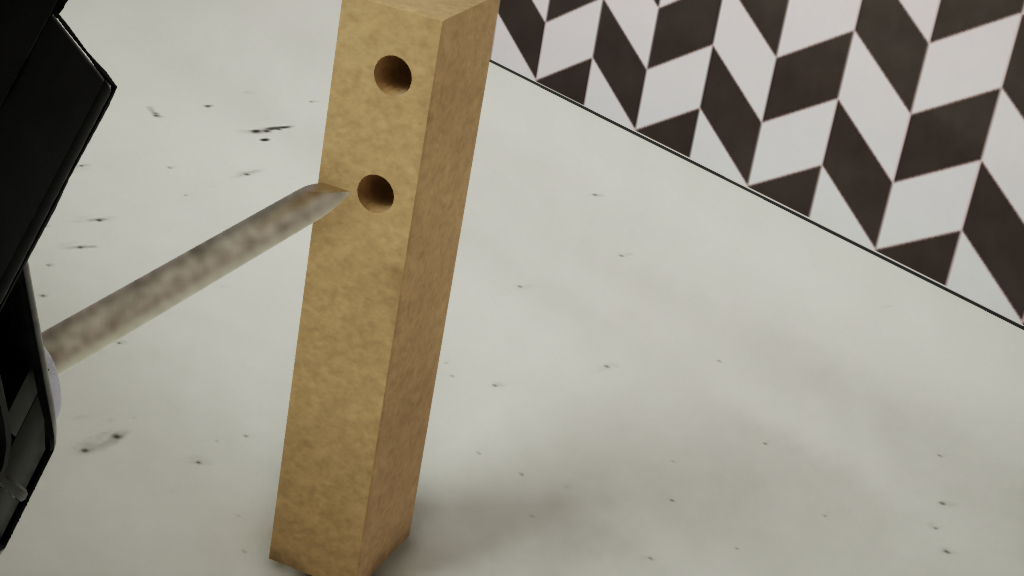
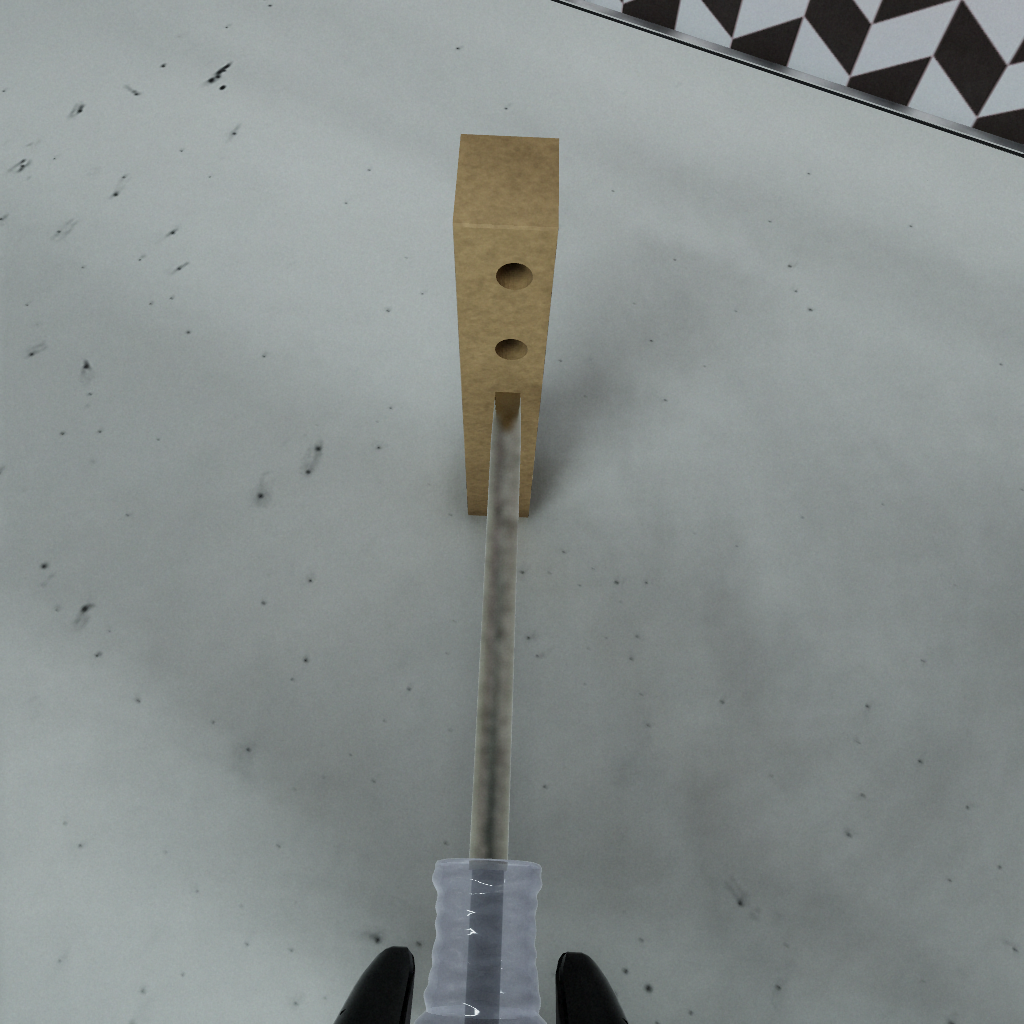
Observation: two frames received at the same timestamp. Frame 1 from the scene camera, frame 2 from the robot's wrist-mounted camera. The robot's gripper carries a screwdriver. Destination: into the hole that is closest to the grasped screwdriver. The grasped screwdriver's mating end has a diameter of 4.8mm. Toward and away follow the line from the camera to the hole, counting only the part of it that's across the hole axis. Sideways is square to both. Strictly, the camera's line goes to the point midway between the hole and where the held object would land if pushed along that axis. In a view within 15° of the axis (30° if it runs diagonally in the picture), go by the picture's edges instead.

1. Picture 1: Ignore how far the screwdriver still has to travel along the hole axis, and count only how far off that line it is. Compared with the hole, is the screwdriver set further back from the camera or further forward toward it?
Further forward
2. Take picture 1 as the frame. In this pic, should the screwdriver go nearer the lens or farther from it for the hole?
Farther
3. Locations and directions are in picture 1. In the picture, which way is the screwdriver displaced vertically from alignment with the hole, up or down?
Up
